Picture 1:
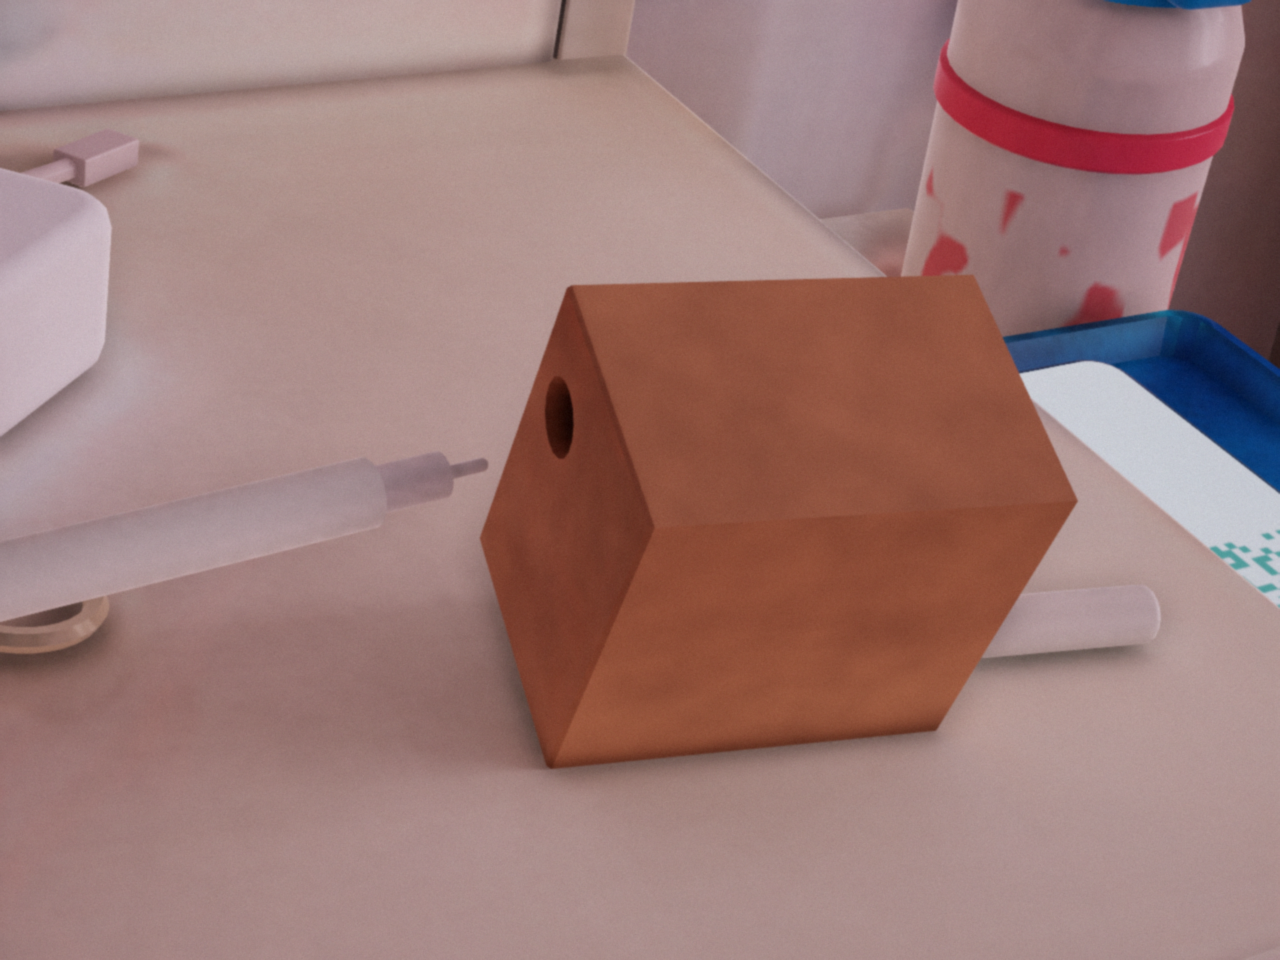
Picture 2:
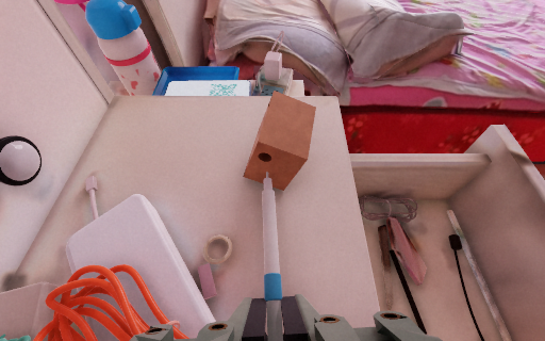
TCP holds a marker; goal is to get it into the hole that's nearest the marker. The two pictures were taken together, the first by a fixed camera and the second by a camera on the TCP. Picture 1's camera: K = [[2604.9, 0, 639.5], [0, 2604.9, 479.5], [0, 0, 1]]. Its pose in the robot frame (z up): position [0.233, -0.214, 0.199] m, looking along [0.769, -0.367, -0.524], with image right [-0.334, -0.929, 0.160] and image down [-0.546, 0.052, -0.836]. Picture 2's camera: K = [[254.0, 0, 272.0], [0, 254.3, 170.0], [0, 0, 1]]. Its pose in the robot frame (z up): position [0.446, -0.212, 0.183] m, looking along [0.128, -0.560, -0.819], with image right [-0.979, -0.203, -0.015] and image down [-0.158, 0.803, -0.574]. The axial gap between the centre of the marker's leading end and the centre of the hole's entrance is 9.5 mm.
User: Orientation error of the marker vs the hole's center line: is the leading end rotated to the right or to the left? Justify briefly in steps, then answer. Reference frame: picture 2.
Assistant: Leading end at (267, 172)
50 mm back along its center line: (270, 244)
If it were straight, that would be at (248, 241)
The difference has a component of 22.0 px to the right
At about 1.73 px/mm, that's 22.0 / 1.73 = 12.7 mm
Its back end leans asin(12.7 / 50) = 15° that way, so its leading end points to the left
Answer: Left
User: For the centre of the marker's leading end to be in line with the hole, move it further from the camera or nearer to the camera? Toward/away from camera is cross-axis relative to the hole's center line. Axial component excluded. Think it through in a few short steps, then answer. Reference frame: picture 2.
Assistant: Picture 2: leading end at (267, 172), hole at (264, 157)
Picture 1: leading end at (487, 463), hole at (559, 417)
Let g be the gap along the axis, d the offset away from picture 2's camera, and s the offset to the right in picture 2
s ≈ 4.2 mm
In picture 2 it looks 9.2 mm out along the axis: 0.8 g + 0.59 d - 0.01 s = 9.2
In picture 1 it looks 4.9 mm across the axis (down is positive): 0.72 d + 0.69 s = 4.9
Solving: g = 9.5 mm, d = 2.8 mm
Answer: Nearer
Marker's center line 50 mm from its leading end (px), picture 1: (86, 560)
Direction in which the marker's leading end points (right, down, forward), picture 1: [0.82, -0.21, 0.54]
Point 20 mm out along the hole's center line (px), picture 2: (258, 181)
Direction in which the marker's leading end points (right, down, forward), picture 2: [-0.05, -0.83, 0.55]
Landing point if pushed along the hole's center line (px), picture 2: (270, 161)
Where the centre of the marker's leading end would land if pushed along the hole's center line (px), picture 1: (564, 459)
